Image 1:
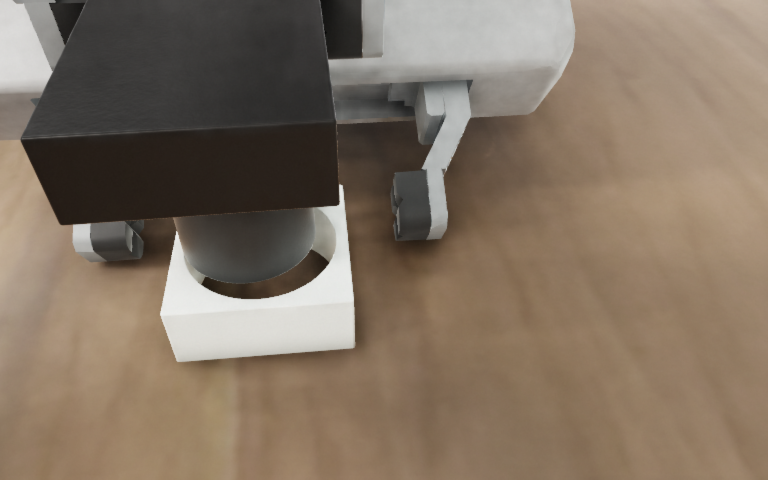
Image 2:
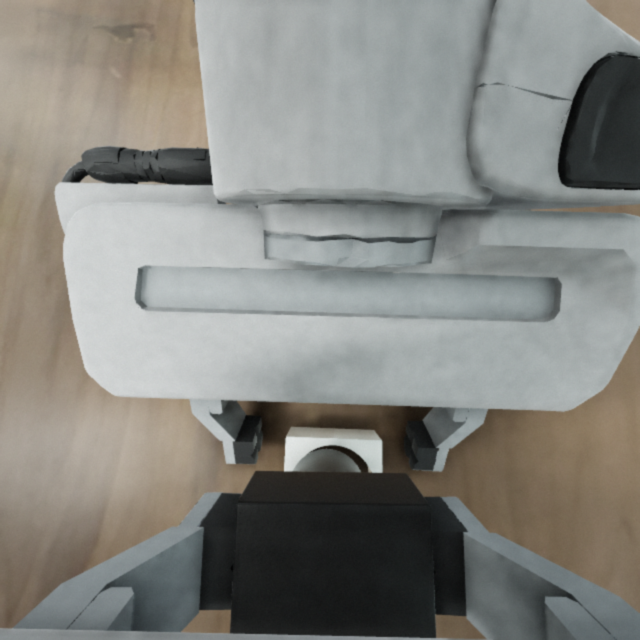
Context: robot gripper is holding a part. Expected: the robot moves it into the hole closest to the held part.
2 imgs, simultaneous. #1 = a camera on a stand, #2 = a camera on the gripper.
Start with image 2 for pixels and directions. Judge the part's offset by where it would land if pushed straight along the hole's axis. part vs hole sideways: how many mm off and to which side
2.8 mm, left
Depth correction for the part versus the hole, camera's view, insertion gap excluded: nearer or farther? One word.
farther
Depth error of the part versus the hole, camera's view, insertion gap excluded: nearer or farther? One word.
nearer
